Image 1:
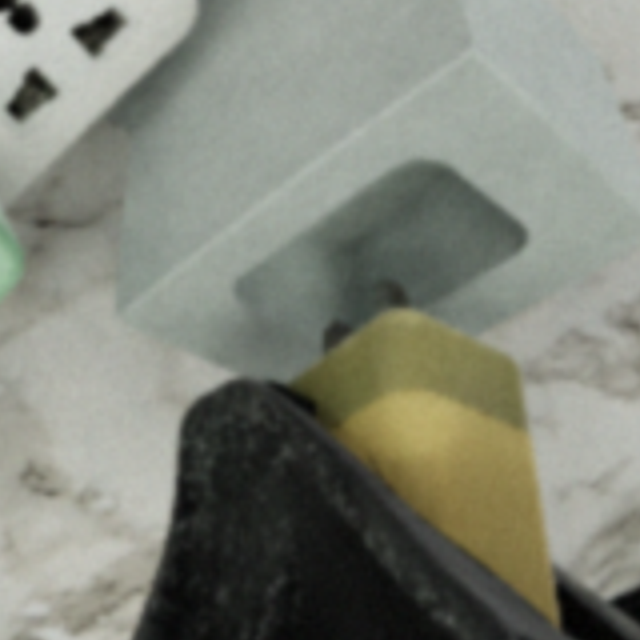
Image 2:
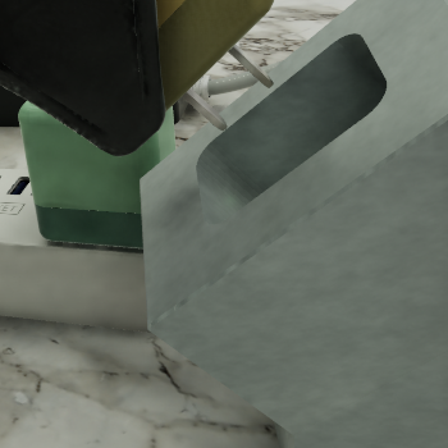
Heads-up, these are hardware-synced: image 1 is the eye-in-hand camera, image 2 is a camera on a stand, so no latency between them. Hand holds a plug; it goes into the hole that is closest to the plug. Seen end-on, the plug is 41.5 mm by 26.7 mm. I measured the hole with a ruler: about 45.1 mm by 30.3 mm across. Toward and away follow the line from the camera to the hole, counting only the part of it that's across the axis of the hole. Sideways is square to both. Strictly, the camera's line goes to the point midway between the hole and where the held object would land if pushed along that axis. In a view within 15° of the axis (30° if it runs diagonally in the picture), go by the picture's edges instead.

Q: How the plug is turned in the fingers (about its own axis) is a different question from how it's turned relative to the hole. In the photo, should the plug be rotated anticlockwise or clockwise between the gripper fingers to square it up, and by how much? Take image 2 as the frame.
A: It should be rotated 8° clockwise between the fingers.
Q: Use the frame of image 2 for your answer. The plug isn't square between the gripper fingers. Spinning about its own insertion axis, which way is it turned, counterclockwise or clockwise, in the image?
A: counterclockwise
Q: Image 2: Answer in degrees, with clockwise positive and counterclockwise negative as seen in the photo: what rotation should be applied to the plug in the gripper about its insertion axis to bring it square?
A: +8°
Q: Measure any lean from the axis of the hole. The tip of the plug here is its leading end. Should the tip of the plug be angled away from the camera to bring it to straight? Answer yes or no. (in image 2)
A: yes
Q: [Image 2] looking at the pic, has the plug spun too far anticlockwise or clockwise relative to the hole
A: anticlockwise
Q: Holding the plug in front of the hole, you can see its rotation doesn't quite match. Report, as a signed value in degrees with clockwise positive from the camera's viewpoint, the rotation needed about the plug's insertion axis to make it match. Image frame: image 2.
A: +7 degrees
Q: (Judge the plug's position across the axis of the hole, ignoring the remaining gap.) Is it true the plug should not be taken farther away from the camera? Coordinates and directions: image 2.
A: Yes
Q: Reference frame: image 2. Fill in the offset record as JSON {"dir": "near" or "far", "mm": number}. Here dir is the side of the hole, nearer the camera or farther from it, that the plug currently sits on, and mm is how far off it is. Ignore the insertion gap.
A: {"dir": "far", "mm": 2.7}
